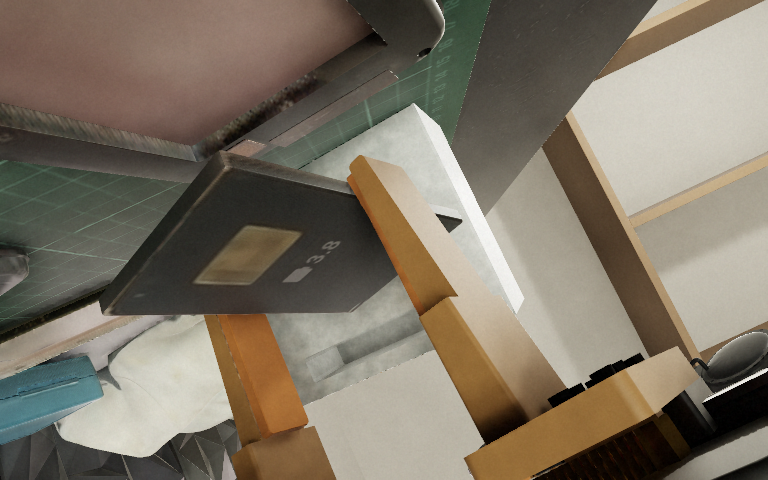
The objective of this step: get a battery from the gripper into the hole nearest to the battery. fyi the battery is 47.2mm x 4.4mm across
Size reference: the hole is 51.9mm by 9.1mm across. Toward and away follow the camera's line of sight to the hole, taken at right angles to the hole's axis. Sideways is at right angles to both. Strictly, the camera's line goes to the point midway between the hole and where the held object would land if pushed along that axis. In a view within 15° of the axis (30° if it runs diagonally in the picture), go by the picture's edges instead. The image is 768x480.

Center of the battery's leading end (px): (401, 264)
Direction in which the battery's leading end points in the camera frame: [0.62, 0.09, 0.78]
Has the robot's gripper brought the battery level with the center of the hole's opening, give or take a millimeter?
No
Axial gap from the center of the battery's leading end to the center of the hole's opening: 0.0174 m
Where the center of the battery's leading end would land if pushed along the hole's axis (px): (416, 261)
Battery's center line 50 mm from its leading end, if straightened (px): (336, 278)
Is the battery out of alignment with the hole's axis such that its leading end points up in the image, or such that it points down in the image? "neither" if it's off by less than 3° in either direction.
Down
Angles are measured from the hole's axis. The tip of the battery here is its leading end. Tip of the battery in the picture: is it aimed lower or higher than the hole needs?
lower
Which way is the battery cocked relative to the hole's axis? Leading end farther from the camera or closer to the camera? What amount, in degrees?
Closer, 17.1°
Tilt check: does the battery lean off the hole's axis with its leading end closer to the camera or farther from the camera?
Closer
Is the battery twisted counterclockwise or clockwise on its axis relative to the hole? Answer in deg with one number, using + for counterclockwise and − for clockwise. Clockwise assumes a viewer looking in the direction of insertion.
9.1
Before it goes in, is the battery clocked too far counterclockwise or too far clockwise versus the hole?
counterclockwise
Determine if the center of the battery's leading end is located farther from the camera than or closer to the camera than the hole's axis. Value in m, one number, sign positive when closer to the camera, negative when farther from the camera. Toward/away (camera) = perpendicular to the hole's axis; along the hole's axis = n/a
0.0235
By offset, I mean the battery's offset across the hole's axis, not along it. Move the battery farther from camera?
Yes
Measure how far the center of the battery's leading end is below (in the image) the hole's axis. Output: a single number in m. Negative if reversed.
-0.0182
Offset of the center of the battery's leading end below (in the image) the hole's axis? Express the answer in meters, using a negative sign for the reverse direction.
-0.0182
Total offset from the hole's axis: 0.0297 m
